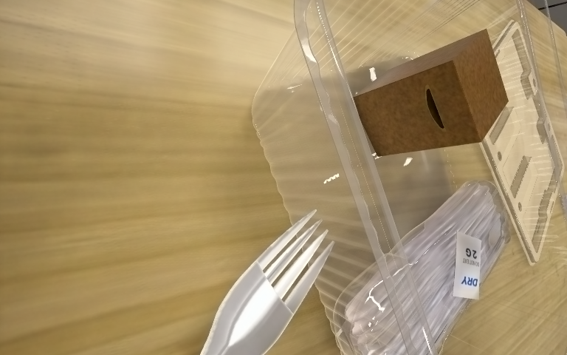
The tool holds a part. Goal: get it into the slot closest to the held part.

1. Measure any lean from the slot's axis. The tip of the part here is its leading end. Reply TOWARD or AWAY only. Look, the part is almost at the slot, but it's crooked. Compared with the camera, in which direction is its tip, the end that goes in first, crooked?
AWAY

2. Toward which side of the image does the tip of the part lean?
Left

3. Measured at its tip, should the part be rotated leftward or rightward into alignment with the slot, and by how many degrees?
Rightward, 3°

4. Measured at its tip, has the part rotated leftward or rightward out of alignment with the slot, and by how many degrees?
Leftward, 3°
